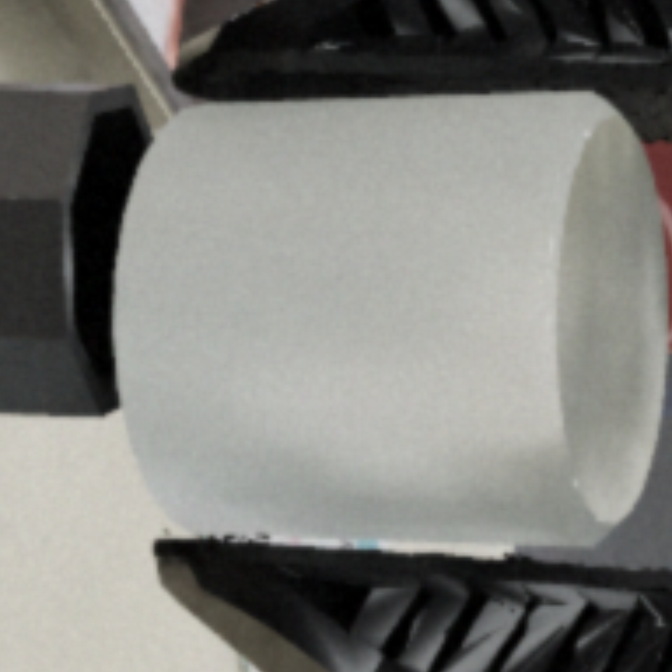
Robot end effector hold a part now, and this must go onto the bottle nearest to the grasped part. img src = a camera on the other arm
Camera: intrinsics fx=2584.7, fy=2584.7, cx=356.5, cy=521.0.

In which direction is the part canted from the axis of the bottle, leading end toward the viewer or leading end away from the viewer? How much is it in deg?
away, 8.3 degrees

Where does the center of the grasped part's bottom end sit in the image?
(210, 321)

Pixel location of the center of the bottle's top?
(118, 249)

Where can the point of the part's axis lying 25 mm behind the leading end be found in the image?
(593, 321)

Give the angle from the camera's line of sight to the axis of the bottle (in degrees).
71.5 degrees

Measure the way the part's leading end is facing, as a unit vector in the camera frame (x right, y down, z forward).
[-0.93, -0.03, 0.37]

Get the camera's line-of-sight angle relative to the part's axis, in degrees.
65.2 degrees

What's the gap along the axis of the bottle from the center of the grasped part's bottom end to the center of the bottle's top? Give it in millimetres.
6.2 mm

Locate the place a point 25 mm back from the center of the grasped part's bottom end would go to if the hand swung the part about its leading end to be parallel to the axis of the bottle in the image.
(605, 331)

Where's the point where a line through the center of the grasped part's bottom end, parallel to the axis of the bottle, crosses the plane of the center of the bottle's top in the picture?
(116, 318)
